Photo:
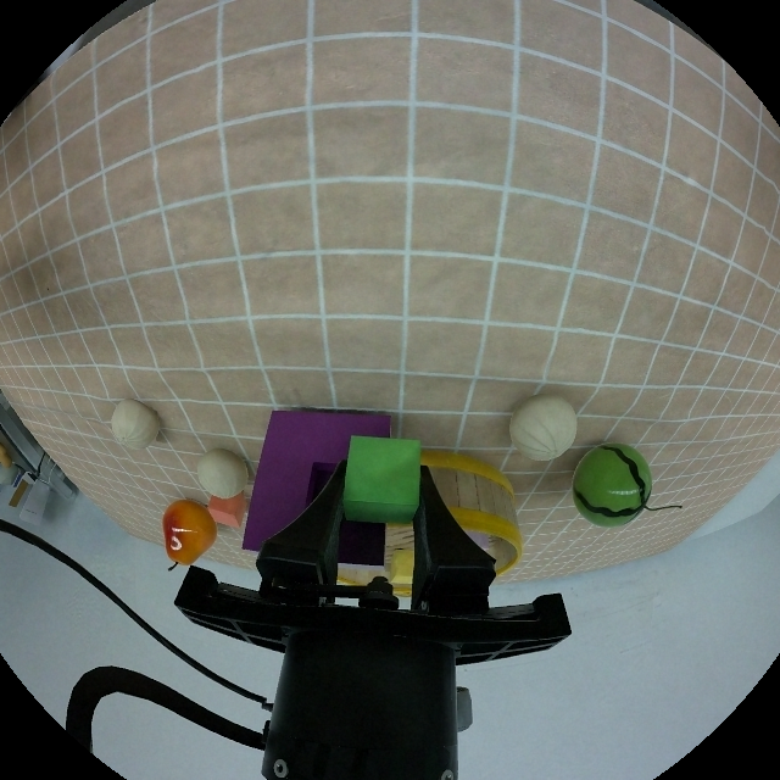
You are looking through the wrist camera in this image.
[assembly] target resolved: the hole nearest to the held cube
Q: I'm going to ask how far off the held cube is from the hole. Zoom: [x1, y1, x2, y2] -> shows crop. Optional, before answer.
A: [230, 350, 500, 620]
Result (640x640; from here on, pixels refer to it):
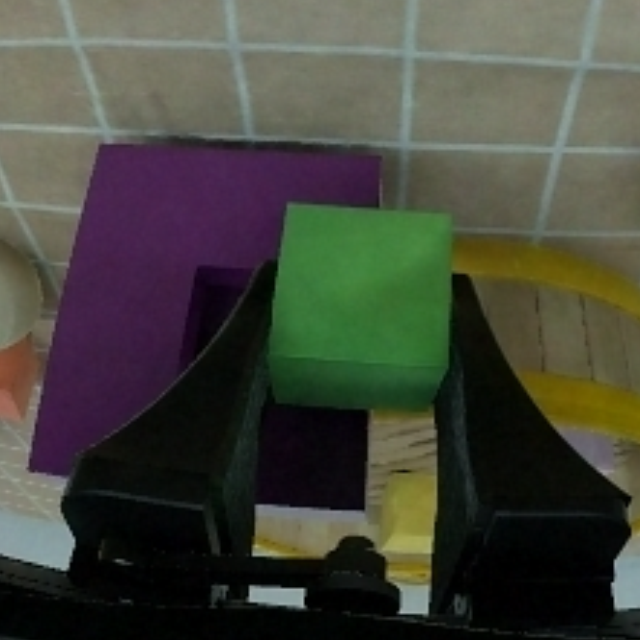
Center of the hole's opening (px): (255, 334)
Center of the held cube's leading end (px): (357, 341)
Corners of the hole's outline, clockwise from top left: (193, 264), (335, 273), (325, 409), (173, 396)
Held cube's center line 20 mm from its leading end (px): (362, 308)
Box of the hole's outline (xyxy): [173, 264, 335, 409]
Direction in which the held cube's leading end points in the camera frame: [-0.07, 0.63, 0.78]
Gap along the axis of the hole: 0.84 cm
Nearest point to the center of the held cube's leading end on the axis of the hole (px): (250, 323)
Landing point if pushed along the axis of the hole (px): (358, 351)

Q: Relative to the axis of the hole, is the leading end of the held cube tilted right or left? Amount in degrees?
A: 5 deg left

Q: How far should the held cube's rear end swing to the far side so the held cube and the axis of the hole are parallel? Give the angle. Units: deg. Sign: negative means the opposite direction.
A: -2

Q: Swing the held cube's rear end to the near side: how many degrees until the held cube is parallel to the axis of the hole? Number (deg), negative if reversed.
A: +2

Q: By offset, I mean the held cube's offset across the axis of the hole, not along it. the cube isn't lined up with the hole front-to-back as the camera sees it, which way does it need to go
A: back, away from the camera

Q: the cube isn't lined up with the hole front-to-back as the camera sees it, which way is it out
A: forward, toward the camera
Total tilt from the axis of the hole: 5 deg
